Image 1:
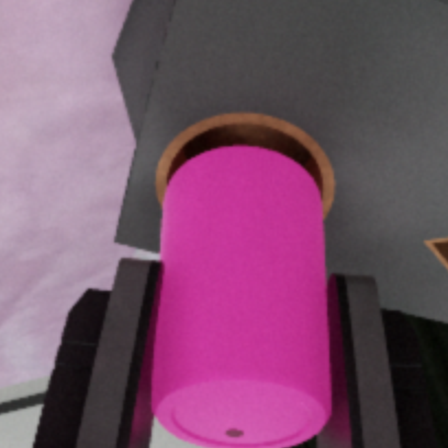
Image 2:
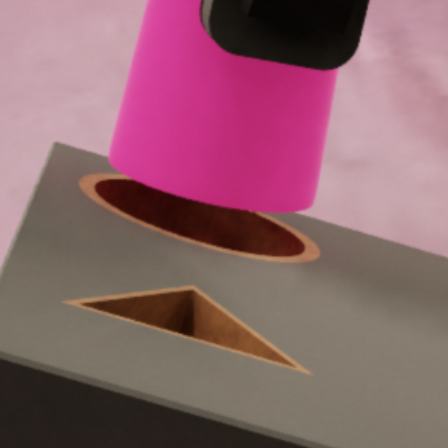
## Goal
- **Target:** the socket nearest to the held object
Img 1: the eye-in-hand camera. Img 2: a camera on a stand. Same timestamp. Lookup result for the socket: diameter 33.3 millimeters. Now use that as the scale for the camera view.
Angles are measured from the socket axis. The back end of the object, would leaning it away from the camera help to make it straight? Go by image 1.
No
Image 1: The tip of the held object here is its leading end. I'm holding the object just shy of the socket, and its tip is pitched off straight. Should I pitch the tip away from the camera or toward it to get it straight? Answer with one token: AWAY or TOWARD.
AWAY
